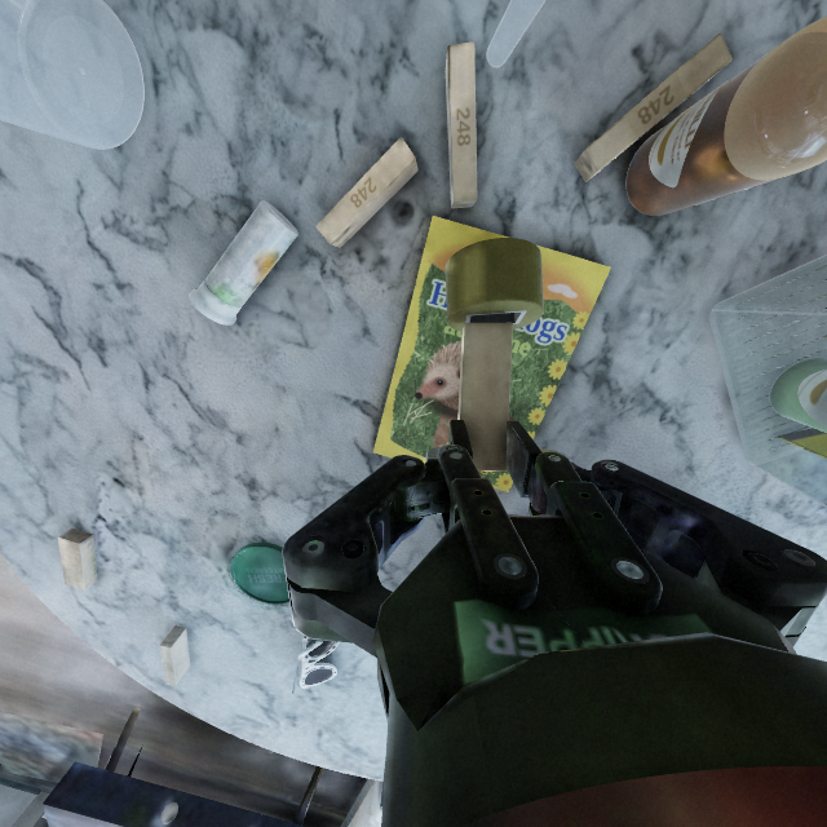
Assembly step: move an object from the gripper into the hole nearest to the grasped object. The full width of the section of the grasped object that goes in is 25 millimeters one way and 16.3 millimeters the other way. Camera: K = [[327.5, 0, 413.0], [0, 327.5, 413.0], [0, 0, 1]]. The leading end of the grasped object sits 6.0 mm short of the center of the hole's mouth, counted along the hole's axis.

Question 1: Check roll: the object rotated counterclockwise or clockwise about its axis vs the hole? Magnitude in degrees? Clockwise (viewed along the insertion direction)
Clockwise, 2.7°

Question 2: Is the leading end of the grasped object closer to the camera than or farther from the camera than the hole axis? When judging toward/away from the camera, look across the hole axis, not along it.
Closer

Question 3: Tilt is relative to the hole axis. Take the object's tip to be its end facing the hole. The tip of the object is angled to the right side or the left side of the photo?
It is angled to the right side.

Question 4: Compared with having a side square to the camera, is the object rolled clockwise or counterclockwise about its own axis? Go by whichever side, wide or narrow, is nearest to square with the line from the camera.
Clockwise
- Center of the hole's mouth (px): (493, 319)
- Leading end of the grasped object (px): (486, 326)
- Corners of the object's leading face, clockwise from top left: (464, 321), (513, 322), (506, 331), (461, 331)
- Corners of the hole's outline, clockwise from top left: (471, 315), (521, 312), (515, 323), (469, 326)
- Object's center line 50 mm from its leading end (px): (484, 419)
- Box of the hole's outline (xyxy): [469, 312, 521, 326]
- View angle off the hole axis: 71.3°
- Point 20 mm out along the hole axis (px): (495, 354)
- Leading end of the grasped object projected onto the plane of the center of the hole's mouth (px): (485, 316)
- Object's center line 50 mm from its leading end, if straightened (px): (490, 419)
